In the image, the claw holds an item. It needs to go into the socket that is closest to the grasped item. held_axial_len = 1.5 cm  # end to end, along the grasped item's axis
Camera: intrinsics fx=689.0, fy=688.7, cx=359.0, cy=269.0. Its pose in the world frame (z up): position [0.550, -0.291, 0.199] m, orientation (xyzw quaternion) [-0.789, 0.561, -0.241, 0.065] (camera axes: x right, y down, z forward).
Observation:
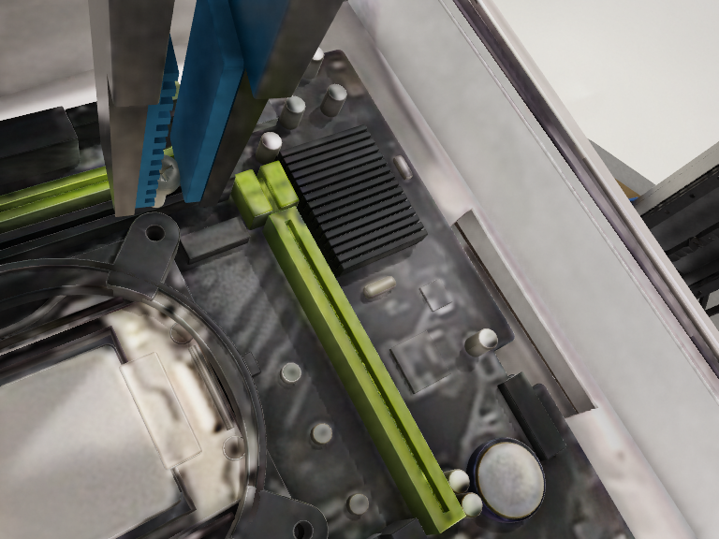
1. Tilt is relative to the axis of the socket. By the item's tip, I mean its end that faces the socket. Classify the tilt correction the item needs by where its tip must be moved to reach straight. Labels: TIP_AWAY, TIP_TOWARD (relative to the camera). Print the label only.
TIP_TOWARD
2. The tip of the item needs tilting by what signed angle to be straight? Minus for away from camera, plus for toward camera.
+4°
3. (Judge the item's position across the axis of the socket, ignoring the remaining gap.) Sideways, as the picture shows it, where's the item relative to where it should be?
Too far left
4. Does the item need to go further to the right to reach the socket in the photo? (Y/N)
Y
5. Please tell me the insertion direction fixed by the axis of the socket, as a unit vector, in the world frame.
[0.00, 0.00, -1.00]
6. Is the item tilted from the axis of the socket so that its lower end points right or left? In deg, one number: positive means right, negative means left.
-2
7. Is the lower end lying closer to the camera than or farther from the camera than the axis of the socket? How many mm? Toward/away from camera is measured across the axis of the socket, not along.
Closer, 0.8 mm
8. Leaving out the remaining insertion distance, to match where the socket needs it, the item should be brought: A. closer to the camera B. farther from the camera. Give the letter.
B
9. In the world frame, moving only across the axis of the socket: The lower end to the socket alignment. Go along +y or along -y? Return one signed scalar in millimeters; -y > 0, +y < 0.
0.5
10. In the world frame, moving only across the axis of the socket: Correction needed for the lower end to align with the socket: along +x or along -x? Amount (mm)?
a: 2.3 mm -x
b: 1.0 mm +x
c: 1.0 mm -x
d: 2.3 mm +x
b
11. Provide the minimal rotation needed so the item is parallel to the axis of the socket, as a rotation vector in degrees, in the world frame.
[-3, 3, 0]
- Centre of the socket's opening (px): [155, 233]
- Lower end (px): [155, 200]
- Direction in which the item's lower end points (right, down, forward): [-0.34, 0.31, 0.89]
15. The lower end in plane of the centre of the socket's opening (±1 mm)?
No
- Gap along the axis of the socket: 18.8 mm
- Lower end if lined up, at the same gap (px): [159, 197]
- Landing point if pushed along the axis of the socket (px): [151, 235]
